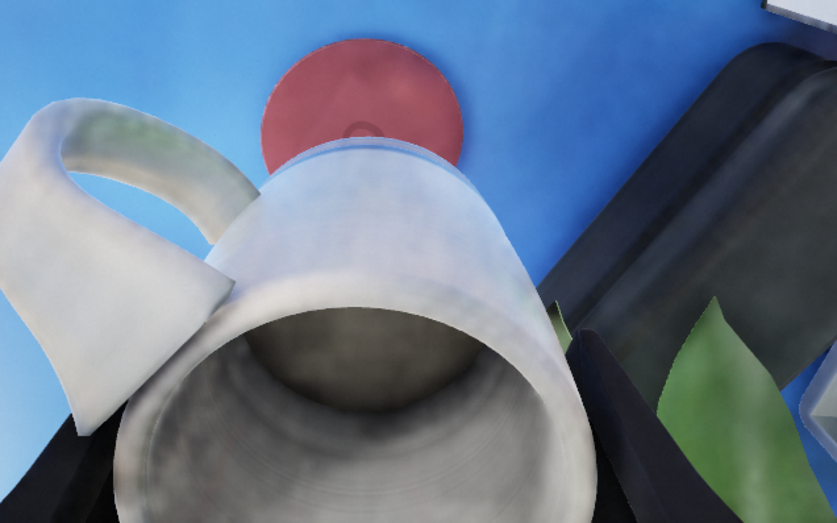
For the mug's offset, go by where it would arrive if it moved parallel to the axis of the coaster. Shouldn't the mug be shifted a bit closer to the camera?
No
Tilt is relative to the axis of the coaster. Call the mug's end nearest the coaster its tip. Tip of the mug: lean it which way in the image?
Left
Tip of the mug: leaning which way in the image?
Right
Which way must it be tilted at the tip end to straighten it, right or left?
left
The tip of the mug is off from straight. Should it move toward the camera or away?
toward
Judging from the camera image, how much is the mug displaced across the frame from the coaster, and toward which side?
6.9 mm toward the left
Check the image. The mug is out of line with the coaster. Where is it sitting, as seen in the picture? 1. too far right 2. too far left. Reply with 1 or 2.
2
